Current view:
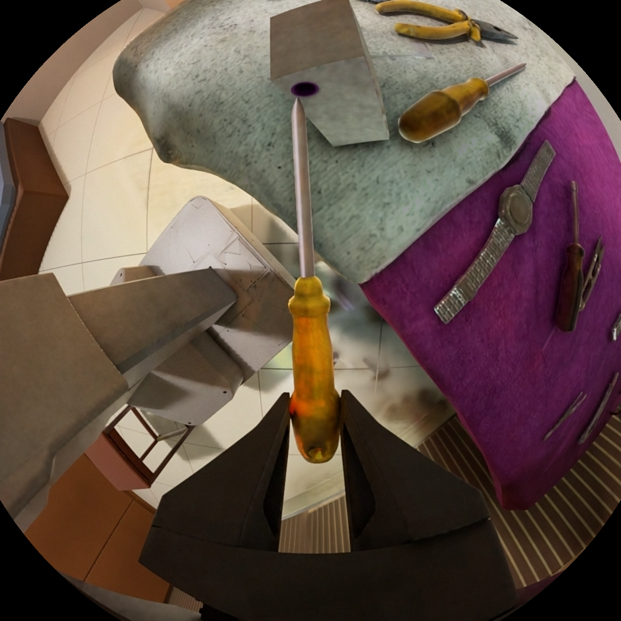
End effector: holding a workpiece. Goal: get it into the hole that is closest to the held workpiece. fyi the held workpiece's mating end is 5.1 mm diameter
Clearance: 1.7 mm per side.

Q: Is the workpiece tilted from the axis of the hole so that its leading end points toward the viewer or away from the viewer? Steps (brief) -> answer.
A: If it were straight, the workpiece would be seen about 54° from end-on
It's seen about 58° from end-on
Its back end leans 58 - 54 = 4° away from the viewer, so its leading end points toward the viewer
So: toward
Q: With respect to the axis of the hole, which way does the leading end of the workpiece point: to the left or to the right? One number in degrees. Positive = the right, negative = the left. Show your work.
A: Leading end at (297, 98)
50 mm back along its center line: (304, 221)
If it were straight, that would be at (306, 220)
The difference has a component of 2.5 px to the left
At about 2.91 px/mm, that's 2.5 / 2.91 = 0.9 mm
Its back end leans asin(0.9 / 50) = 1° that way, so its leading end points to the right
So: +1
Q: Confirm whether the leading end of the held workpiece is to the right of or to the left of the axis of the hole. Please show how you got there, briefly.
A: Leading end at (297, 98), hole at (304, 89)
Gap along the axis ≈ 4.1 mm
Pushed straight in, it lands at (296, 90)
Its miss has a component of 7.9 px to the left
Scale that way ≈ 2.65 px/mm
Offset = 7.9 / 2.65 = 3.0 mm
So: left
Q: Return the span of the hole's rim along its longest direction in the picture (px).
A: 23 px
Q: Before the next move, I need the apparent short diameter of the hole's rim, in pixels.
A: 12 px
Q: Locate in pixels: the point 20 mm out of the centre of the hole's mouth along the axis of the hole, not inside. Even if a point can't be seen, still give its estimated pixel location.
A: (308, 130)
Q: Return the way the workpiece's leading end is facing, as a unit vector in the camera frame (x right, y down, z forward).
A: [-0.05, -0.96, -0.29]
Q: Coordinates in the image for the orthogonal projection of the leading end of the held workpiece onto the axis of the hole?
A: (305, 97)
